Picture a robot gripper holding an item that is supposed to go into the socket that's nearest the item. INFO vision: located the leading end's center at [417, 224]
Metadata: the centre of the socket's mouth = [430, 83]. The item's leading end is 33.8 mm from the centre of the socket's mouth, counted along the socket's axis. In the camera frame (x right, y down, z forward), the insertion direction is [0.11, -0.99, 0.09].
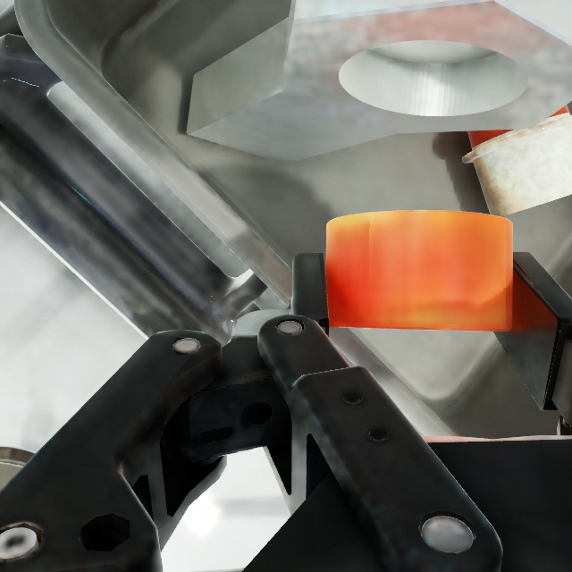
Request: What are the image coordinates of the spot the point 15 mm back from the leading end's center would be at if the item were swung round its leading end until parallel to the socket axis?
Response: [411, 287]

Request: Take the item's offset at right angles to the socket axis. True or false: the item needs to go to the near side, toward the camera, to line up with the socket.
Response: True

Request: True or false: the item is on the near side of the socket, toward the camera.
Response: False

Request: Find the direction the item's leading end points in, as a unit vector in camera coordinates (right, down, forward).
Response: [0.02, -1.00, 0.05]

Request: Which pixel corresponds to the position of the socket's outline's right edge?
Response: [526, 87]

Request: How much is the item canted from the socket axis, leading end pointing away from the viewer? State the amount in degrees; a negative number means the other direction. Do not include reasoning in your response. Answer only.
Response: -3

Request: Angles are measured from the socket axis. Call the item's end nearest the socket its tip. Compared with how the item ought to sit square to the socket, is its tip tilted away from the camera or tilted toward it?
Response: Toward it

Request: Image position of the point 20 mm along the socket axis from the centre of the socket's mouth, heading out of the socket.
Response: [422, 164]

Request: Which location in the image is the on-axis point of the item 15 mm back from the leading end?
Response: [416, 287]

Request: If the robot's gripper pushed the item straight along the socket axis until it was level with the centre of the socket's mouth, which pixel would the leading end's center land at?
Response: [430, 86]

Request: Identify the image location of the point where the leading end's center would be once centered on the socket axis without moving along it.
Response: [417, 222]

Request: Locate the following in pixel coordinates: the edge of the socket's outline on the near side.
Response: [434, 40]

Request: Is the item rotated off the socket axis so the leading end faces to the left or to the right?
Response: left

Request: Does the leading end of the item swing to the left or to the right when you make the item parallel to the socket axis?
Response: right

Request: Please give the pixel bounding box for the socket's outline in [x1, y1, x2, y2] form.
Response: [339, 40, 527, 116]
